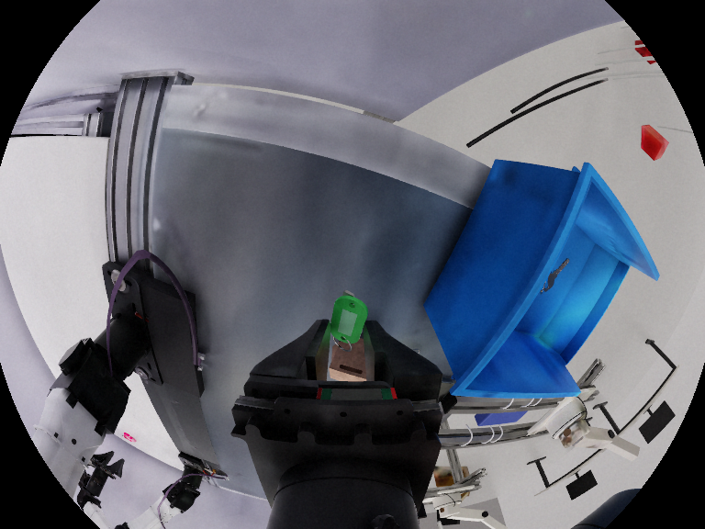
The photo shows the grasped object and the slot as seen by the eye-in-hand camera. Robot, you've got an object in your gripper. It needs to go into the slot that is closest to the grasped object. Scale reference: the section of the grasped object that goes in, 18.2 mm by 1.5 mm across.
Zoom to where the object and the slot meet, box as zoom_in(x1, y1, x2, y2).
zoom_in(290, 280, 400, 390)
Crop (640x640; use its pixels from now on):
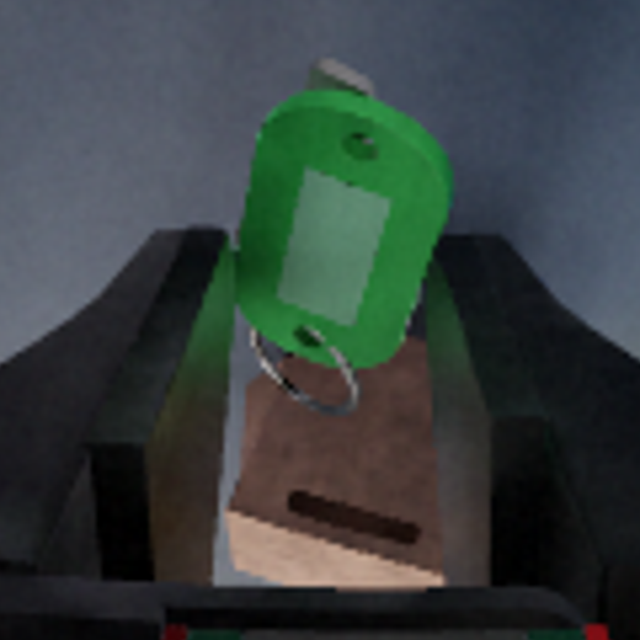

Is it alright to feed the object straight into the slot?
No. Swing the object's back end 7.4 deg to the left, pivoting on its leading end. Turn it 20.3 deg anticlockwise, as seen from its back end. Move the object 7.7 mm to the right and 4.6 mm toward the viewer. Then guide it straight in.

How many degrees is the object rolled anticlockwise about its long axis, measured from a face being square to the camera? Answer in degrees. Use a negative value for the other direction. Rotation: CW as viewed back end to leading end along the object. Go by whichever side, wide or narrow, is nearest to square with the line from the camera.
-29.4

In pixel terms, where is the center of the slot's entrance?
[352, 518]

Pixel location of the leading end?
[295, 396]

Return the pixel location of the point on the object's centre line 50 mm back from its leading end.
[344, 168]

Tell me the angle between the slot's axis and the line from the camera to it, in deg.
23.3 deg

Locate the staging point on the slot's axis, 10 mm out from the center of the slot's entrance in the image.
[352, 492]

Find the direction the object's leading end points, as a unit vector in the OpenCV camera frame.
[-0.14, 0.74, 0.65]

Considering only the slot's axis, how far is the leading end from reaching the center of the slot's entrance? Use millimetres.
31.6 mm

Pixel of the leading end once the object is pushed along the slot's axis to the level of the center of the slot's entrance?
[300, 492]

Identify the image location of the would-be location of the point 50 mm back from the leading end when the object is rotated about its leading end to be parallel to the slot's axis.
[284, 175]

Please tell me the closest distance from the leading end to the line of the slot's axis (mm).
9.0 mm
